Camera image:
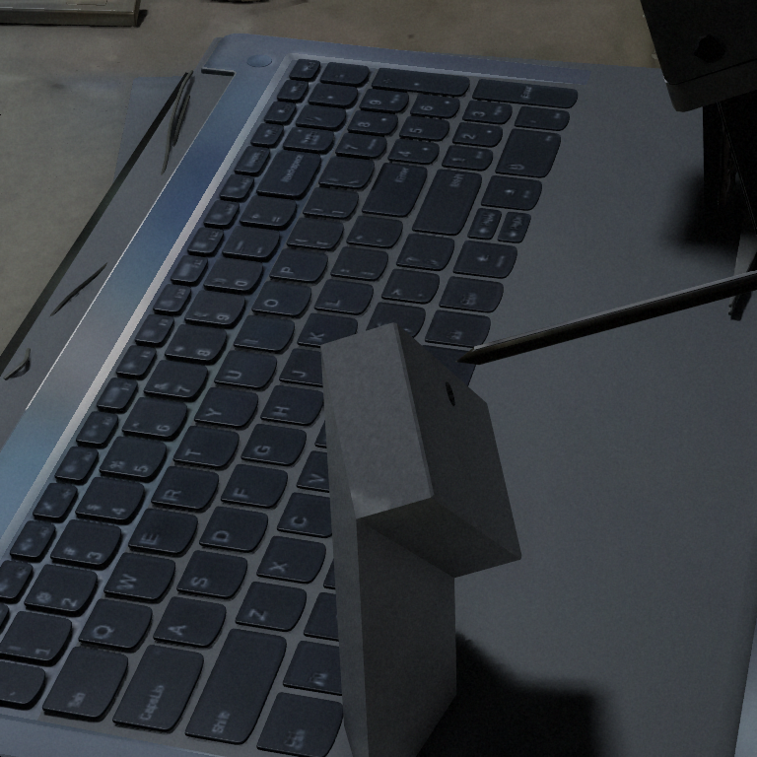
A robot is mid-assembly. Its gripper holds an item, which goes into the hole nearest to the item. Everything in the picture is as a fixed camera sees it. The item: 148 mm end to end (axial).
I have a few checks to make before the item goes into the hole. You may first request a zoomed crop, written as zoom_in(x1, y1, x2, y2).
zoom_in(390, 290, 600, 500)
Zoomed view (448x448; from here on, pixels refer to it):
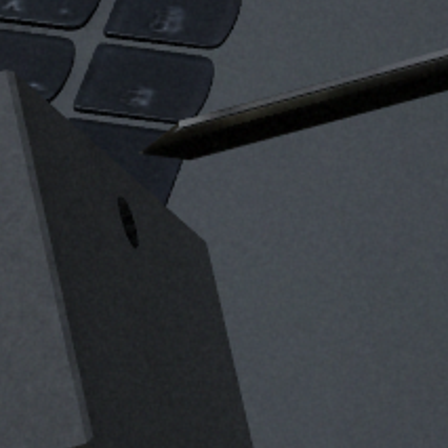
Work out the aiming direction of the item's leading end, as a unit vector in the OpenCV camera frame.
[-0.96, 0.26, 0.13]
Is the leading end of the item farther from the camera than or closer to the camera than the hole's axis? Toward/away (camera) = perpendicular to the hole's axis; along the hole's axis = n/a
closer
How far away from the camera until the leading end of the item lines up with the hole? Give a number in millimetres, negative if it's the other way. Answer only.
+4.6
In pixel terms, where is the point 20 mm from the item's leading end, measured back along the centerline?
x=324, y=103
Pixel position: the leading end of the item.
x=138, y=153
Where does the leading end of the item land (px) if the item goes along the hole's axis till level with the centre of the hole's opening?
x=100, y=165
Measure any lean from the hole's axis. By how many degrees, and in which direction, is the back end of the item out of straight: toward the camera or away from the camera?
7°, away from the camera
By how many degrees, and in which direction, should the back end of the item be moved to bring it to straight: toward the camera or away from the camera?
7°, toward the camera
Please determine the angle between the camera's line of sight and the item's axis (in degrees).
85
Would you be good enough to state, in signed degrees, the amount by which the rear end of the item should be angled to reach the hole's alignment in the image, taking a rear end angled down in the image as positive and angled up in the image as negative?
-2°
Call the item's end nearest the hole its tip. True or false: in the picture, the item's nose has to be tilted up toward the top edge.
False
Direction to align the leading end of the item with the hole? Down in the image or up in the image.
down
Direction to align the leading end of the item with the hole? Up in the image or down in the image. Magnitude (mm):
6.4 mm down
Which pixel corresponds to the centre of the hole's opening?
x=127, y=220
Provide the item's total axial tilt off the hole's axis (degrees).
7
